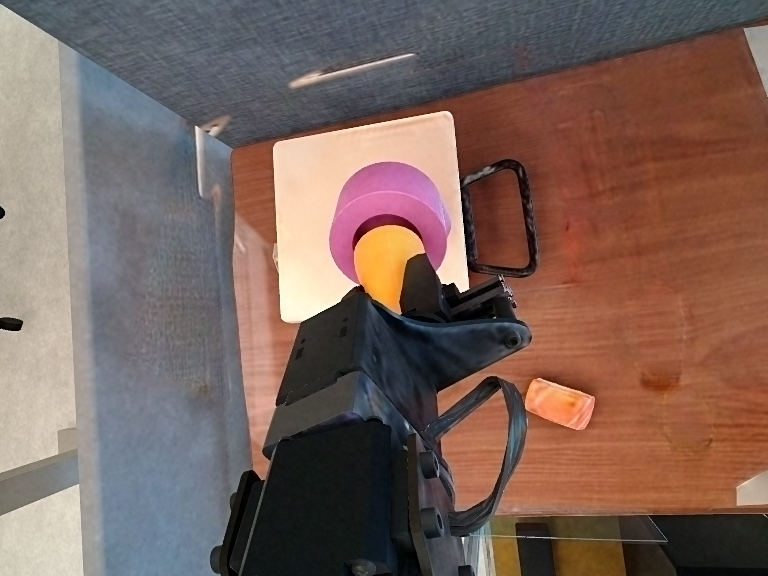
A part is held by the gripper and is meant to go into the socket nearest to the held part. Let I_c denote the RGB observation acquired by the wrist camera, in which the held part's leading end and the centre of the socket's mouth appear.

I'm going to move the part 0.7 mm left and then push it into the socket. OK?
No. Tilt the part's rear end 8 deg left and 7 deg towards the camera, pivoting on its leading end. Then make that move, and slide it straight in.

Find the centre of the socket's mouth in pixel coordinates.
[387, 246]

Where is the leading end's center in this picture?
[389, 252]

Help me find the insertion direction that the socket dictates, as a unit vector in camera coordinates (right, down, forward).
[0.03, -0.61, 0.79]

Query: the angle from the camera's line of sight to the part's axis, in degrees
41 deg

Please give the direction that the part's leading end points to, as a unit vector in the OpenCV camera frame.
[-0.11, -0.70, 0.71]

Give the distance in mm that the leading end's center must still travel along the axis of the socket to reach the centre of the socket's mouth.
6.3 mm

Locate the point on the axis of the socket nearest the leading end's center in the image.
[387, 252]

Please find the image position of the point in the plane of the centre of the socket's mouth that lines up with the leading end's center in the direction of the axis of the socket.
[389, 246]
